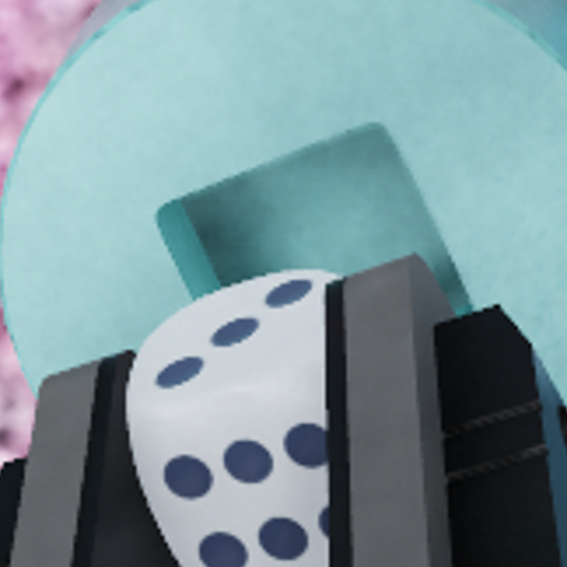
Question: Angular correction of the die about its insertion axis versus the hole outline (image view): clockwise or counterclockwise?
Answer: counterclockwise
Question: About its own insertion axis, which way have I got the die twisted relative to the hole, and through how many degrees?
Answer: Clockwise, through 3 degrees.
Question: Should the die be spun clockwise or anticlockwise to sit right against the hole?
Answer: anticlockwise
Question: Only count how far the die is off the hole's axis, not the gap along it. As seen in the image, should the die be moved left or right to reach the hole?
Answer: Right
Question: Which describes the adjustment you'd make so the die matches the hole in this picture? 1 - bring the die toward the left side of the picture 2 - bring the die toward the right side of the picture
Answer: 2
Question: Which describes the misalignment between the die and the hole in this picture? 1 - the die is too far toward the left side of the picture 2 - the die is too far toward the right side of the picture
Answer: 1
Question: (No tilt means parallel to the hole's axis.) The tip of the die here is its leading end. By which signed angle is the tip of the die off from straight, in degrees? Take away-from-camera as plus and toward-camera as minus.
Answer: -6°
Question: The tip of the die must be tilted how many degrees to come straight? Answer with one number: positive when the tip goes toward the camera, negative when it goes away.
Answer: -6°
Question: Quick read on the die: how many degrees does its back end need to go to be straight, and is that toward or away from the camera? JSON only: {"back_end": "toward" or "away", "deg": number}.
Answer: {"back_end": "toward", "deg": 6}
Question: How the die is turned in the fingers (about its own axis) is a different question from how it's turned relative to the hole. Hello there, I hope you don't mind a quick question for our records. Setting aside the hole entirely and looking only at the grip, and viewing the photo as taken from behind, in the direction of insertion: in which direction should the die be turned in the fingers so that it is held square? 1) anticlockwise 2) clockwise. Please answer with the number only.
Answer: 1
